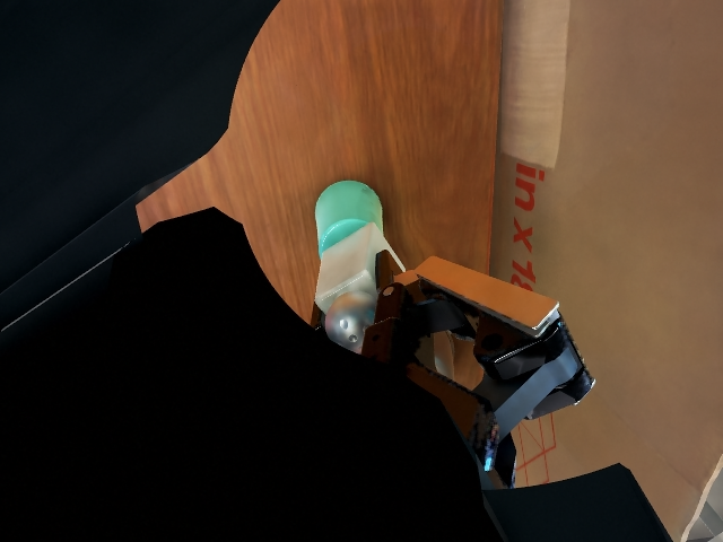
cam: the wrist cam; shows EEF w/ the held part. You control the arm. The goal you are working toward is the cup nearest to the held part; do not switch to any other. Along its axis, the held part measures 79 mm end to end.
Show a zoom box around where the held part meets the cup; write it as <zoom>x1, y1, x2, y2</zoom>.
<zoom>230, 170, 450, 390</zoom>
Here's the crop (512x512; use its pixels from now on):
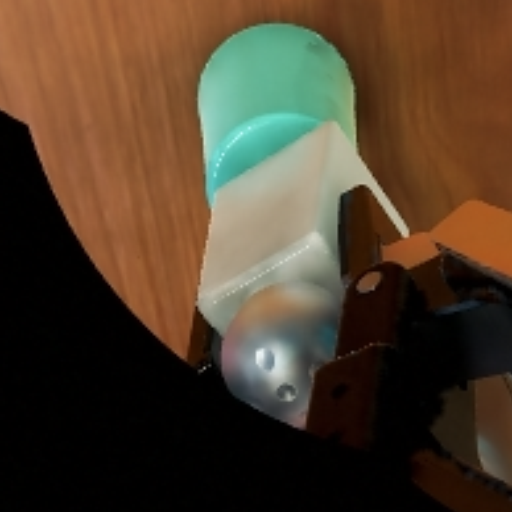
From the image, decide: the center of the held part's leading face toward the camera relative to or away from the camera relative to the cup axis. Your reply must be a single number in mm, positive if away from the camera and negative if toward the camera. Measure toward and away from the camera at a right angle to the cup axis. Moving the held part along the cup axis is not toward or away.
5
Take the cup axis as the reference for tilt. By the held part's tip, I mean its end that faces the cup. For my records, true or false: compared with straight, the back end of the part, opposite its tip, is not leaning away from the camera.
True
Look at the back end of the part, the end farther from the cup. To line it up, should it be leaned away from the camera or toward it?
Away
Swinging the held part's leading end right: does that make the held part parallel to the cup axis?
no
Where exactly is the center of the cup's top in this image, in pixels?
[284, 188]
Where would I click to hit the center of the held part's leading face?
[312, 210]
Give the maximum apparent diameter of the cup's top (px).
153 px
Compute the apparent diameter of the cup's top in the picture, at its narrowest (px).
139 px
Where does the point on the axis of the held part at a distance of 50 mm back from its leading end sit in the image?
[298, 309]
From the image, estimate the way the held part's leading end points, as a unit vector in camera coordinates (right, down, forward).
[0.06, -0.41, 0.91]
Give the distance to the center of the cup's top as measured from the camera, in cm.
23.1 cm
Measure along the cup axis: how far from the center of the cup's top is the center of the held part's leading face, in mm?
5 mm
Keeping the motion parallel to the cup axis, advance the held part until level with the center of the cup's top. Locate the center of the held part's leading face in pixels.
[311, 201]
